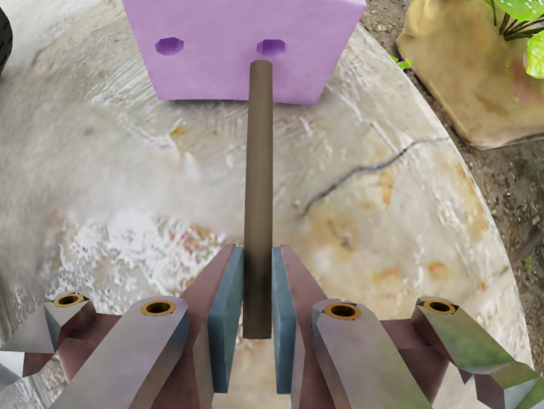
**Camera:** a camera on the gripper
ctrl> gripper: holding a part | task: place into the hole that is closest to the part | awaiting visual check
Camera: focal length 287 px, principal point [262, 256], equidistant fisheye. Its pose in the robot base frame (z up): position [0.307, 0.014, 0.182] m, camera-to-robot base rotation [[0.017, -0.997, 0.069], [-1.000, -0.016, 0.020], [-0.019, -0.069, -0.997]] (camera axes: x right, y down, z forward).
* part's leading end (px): [261, 65]
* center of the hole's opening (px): [272, 48]
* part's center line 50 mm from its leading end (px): [259, 141]
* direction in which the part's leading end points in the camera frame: [0.01, -0.99, 0.15]
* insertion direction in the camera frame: [0.02, -1.00, 0.07]
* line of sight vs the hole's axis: 45°
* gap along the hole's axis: 14.3 mm
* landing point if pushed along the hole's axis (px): [261, 48]

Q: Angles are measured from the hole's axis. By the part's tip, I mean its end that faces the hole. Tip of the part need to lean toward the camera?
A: Yes

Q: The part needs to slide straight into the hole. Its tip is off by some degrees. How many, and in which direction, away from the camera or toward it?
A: 5 degrees, away from the camera.

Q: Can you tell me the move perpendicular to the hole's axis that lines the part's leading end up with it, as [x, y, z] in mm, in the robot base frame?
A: [0.0, -5.8, 0.0]

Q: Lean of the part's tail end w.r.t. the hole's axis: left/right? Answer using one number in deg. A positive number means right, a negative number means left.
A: 0

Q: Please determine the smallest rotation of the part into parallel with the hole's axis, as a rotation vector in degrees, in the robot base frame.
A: [0, -5, 0]

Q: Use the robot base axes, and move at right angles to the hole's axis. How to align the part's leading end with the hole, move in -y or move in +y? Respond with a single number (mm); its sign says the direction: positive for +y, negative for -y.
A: -5.8
